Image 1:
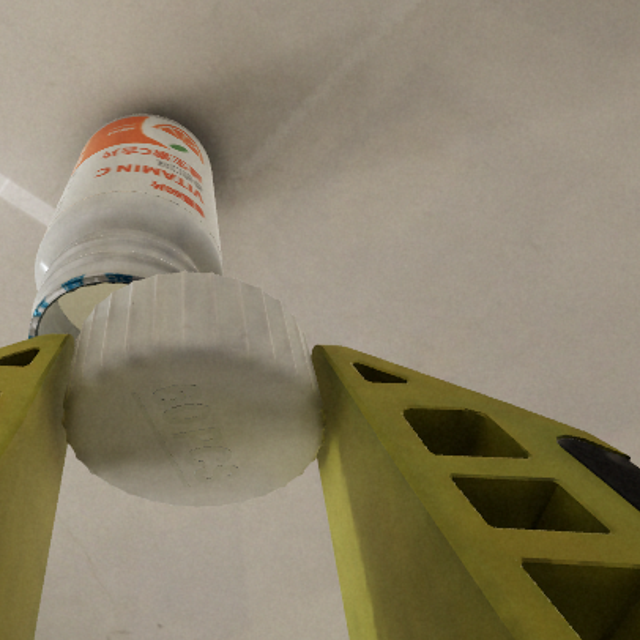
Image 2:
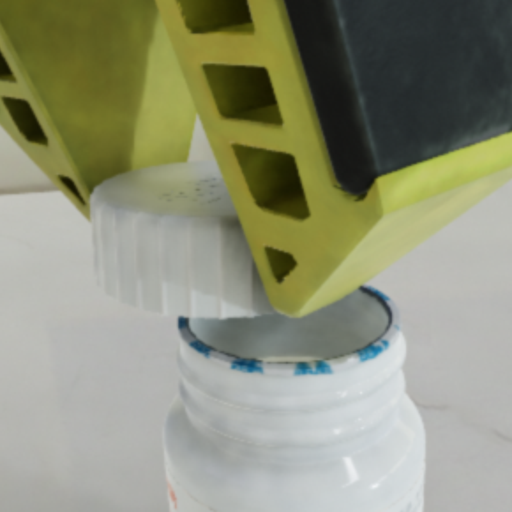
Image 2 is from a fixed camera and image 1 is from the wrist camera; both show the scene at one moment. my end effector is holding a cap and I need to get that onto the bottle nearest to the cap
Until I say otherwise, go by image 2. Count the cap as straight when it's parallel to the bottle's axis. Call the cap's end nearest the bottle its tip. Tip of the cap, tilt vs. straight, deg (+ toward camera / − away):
3°

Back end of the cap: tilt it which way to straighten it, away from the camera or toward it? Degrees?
Toward the camera, 3°

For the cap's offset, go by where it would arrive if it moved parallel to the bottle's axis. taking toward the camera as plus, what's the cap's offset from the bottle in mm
-8.8 mm

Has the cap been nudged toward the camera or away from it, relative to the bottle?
Away from it

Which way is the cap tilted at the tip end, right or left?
Left

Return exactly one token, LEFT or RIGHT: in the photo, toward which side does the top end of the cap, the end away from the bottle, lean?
RIGHT
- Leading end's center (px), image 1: (190, 359)
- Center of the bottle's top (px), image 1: (117, 349)
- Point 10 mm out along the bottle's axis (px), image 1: (111, 391)
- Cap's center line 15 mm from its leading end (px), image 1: (191, 436)
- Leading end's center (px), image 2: (217, 270)
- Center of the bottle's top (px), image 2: (286, 312)
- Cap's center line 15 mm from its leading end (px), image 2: (215, 185)
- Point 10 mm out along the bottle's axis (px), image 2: (284, 254)
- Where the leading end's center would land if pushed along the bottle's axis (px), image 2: (218, 292)
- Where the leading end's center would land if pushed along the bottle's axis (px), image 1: (189, 342)

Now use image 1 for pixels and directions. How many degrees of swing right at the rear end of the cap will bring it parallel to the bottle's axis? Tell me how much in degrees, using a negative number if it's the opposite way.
-1
